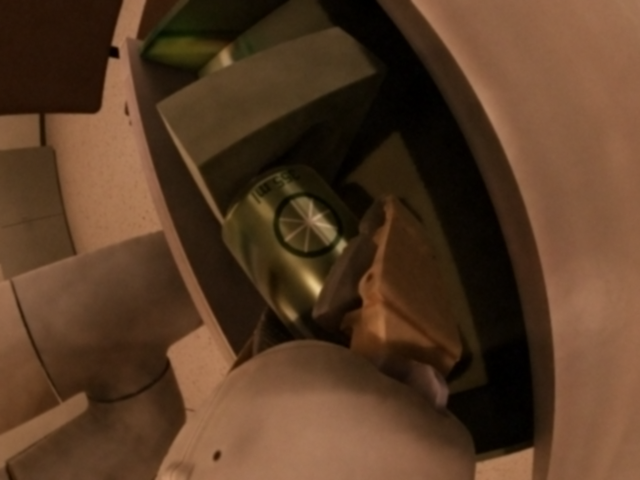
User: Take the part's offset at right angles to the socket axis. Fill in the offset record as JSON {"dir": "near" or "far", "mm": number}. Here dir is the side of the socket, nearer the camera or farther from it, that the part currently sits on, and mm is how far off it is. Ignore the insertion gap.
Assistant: {"dir": "near", "mm": 7}

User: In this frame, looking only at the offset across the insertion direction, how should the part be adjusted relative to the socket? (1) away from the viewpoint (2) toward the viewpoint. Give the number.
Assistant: 1

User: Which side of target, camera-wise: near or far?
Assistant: Near.

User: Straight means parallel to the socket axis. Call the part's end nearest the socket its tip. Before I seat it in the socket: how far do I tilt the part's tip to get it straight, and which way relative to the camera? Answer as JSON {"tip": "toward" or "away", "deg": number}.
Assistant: {"tip": "toward", "deg": 6}

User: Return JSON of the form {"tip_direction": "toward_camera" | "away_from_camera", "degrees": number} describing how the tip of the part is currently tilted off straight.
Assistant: {"tip_direction": "away_from_camera", "degrees": 6}

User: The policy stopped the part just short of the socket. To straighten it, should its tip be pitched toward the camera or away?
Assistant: Its tip should be pitched toward the camera.

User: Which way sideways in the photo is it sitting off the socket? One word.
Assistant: left

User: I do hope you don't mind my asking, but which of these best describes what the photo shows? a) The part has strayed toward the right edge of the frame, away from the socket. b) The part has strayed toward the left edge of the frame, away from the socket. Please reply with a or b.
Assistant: b
